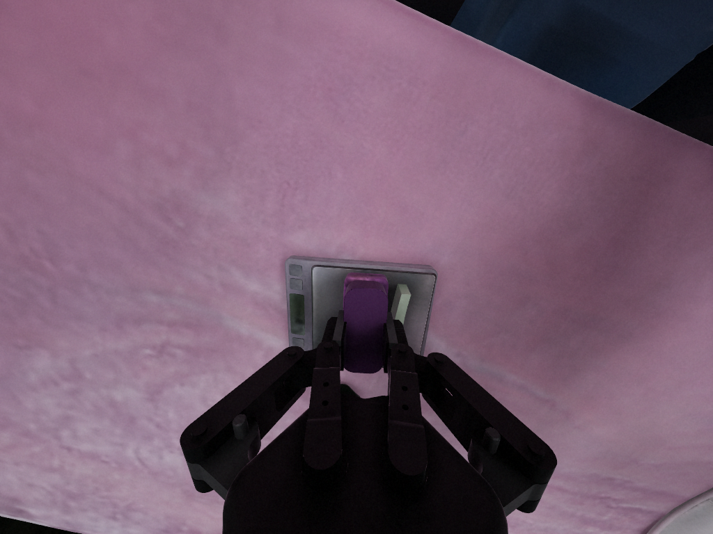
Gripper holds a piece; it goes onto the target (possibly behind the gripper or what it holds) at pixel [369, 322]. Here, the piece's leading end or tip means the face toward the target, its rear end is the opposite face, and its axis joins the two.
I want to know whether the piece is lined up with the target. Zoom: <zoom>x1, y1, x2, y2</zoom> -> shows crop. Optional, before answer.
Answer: <zoom>240, 160, 470, 390</zoom>
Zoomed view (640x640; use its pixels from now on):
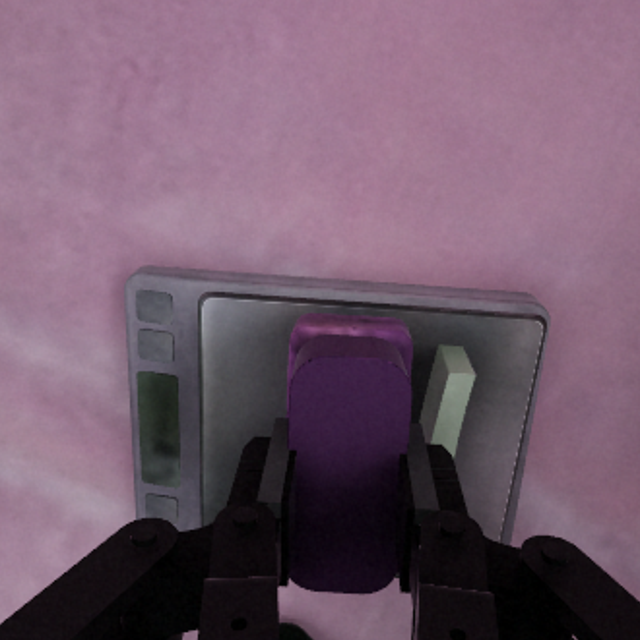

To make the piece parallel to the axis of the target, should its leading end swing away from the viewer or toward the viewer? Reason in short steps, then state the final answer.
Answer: Leading end at (346, 418)
30 mm back along its center line: (347, 461)
If it were straight, that would be at (348, 479)
The difference has a component of 16.7 px toward the viewer
At about 3.39 px/mm, that's 16.7 / 3.39 = 4.9 mm
Its rear end leans asin(4.9 / 30) = 9° that way, so its leading end points away from the viewer
=> Toward

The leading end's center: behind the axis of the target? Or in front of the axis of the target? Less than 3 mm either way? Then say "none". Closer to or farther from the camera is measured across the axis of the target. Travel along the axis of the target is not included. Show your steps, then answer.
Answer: Leading end at (346, 418), target at (361, 451)
Gap along the axis ≈ 7.8 mm
Pushed straight on, it lands at (345, 405)
Its miss has a component of 46.8 px toward the viewer
Scale that way ≈ 2.82 px/mm
Offset = 46.8 / 2.82 = 16.6 mm
=> In front

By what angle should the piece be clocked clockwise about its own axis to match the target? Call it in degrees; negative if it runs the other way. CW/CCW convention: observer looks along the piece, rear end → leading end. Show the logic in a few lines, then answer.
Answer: Across its leading end, its midline runs from (291, 415) to (400, 421)
Matched to the target, that would run from (291, 414) to (400, 422)
So it's rolled about 1° anticlockwise
=> 1
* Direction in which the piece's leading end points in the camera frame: [0.03, -0.18, 0.98]
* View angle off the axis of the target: 33°
